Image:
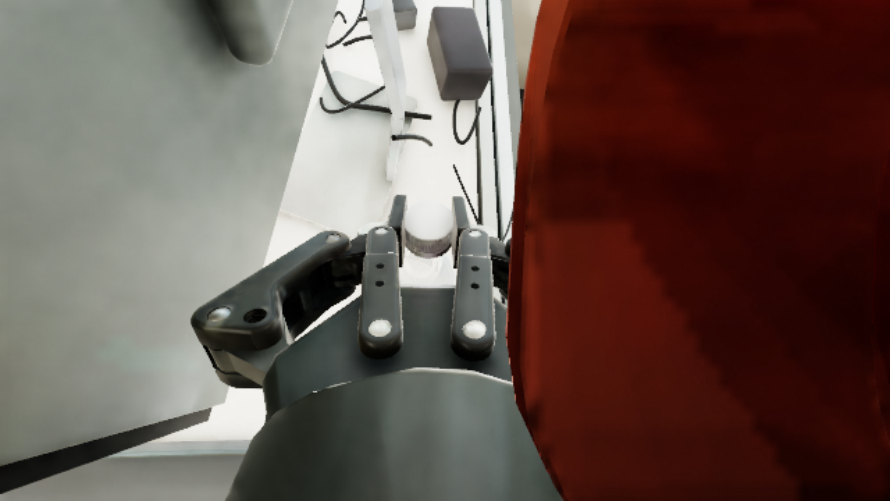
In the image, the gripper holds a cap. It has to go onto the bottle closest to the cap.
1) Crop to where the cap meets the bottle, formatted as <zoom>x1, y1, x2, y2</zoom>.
<zoom>360, 190, 500, 330</zoom>
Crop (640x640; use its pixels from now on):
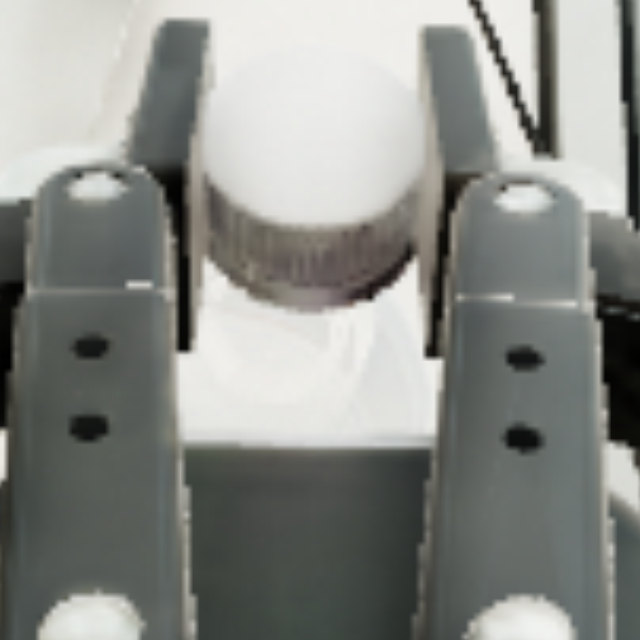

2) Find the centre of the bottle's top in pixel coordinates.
[279, 308]

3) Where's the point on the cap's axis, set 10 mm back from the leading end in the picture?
[312, 164]

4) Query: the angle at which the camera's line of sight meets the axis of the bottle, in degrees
19

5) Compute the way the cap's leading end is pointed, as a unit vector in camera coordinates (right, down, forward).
[-0.06, 0.52, 0.85]

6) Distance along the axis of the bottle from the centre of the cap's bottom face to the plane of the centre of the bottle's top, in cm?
Can't tell exactly at this size: about 2.00 to 4.20 cm. A closer look would settle it.

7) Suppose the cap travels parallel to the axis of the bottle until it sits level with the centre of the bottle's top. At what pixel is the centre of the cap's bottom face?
[278, 307]

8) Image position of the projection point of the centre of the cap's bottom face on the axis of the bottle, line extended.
[311, 215]

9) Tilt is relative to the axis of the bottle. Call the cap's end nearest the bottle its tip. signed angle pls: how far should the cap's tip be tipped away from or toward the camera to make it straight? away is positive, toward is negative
+10°

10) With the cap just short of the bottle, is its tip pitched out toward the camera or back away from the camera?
Out toward the camera
